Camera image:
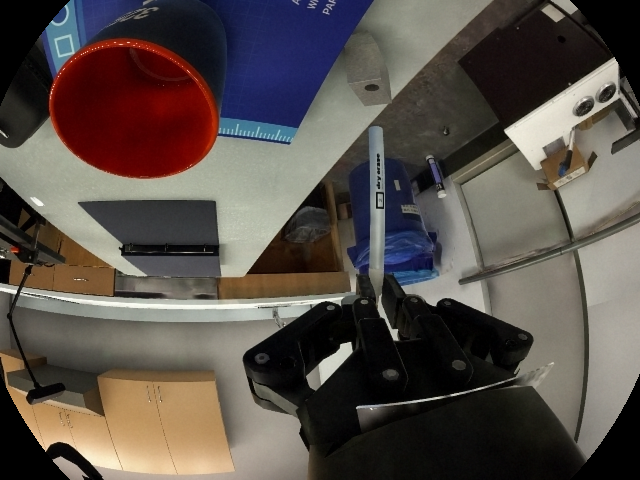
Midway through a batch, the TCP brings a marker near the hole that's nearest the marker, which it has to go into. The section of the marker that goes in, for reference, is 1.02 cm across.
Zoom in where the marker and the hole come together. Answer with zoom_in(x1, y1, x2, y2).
zoom_in(280, 40, 420, 180)
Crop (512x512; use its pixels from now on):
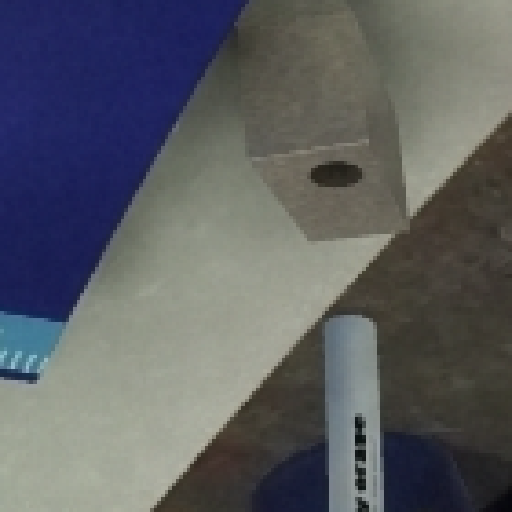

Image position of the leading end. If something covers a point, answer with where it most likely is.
(349, 323)

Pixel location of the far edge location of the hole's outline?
(337, 187)

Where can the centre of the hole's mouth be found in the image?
(336, 174)

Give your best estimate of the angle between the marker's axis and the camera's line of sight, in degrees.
66°

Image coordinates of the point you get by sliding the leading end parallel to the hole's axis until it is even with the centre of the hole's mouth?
(338, 178)

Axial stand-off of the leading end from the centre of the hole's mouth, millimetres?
33.7 mm

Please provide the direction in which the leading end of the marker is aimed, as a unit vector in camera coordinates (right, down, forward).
[0.01, -1.00, -0.05]

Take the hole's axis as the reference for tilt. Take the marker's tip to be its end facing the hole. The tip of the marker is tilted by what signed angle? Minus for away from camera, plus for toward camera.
-5°

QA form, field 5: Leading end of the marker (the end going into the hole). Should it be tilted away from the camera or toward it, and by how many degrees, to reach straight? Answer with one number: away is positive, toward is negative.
-5°
